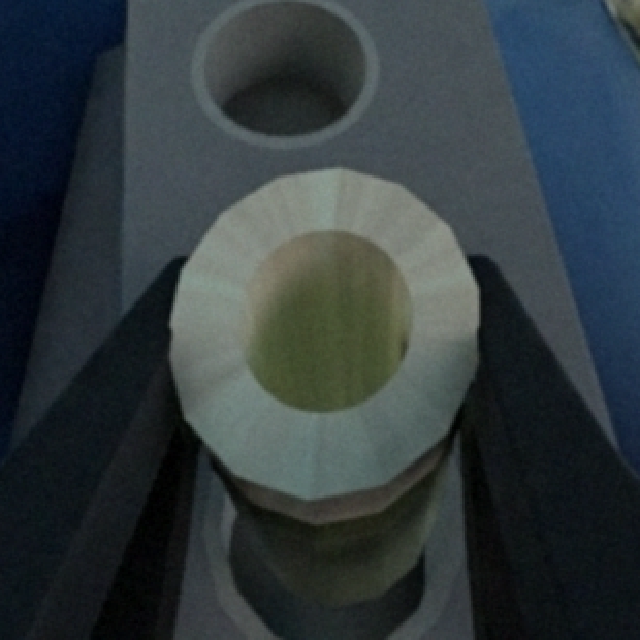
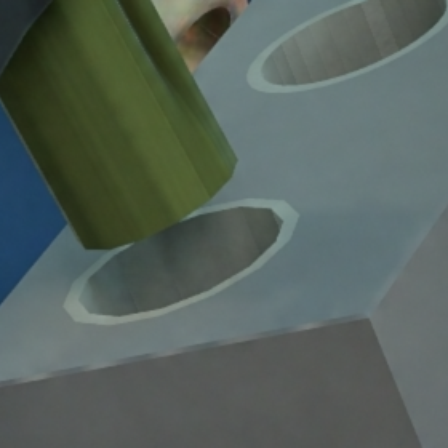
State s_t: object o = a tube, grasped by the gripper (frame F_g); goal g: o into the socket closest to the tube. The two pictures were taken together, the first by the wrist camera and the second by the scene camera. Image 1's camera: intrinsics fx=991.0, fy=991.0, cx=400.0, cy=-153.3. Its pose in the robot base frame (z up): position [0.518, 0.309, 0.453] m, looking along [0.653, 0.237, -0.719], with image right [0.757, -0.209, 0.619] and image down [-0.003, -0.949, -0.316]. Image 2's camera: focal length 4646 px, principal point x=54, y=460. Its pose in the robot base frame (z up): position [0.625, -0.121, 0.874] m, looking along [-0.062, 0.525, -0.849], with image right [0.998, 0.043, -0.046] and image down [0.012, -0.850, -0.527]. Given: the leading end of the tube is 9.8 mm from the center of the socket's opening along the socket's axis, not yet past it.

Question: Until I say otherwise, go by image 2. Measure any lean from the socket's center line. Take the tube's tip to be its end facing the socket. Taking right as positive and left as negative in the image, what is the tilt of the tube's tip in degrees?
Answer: 6°
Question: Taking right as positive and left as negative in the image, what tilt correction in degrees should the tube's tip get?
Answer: -6°
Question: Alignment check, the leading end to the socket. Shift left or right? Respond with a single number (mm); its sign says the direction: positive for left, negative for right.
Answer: 0
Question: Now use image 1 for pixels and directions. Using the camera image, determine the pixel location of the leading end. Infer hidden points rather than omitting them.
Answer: x=341, y=484
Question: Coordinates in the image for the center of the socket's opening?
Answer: x=337, y=508
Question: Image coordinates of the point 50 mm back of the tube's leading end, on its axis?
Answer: x=329, y=366
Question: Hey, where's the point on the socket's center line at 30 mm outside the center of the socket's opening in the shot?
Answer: x=351, y=437
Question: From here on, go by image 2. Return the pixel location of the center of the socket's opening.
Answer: x=180, y=260
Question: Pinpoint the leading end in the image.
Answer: x=157, y=200
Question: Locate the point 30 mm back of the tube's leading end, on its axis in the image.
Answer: x=59, y=24
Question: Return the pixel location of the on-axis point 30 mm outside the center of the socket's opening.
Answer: x=103, y=77
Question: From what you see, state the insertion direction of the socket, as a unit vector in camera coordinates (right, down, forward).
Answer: [0.38, 0.85, 0.37]
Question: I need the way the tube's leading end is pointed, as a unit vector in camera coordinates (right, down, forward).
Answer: [0.47, 0.81, 0.35]
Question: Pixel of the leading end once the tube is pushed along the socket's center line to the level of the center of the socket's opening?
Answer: x=182, y=259
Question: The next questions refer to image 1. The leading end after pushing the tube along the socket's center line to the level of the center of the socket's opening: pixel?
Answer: x=337, y=505
